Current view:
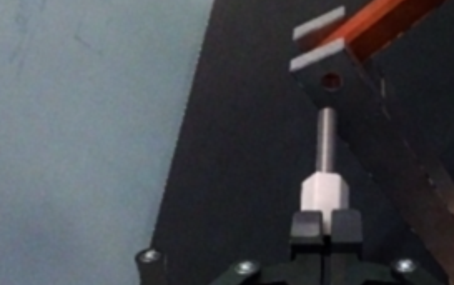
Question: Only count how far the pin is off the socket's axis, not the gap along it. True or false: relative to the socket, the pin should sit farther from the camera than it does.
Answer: False
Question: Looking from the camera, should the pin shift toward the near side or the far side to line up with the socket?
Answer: Near side
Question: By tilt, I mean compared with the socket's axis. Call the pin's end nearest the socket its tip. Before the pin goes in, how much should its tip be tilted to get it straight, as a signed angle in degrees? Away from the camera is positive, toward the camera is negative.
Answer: +6.5°
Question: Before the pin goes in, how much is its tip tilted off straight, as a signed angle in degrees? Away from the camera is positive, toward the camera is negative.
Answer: -6.5°
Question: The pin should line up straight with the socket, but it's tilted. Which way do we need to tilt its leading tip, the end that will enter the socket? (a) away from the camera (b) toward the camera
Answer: a
